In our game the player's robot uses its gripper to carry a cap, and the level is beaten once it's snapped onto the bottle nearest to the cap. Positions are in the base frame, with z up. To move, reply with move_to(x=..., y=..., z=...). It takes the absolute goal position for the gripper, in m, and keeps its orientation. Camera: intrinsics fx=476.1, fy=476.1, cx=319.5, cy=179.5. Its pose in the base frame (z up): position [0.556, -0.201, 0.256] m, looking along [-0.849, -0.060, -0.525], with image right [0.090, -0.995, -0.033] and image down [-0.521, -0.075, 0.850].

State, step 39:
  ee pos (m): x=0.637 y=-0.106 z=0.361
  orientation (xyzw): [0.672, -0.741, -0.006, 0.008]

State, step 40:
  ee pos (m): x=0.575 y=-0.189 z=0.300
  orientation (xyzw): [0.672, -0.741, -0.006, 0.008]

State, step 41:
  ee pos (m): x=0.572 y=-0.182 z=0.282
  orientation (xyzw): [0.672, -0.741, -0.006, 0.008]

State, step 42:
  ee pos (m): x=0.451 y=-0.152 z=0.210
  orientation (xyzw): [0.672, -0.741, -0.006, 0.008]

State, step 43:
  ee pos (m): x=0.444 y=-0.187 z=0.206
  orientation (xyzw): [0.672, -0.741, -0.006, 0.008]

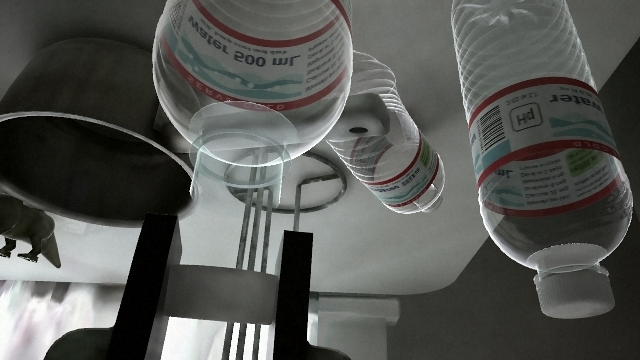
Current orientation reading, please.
[0.672, -0.741, -0.006, 0.008]
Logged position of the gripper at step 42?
x=0.451 y=-0.152 z=0.210
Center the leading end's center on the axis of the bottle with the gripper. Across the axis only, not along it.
move_to(x=0.444, y=-0.187, z=0.206)
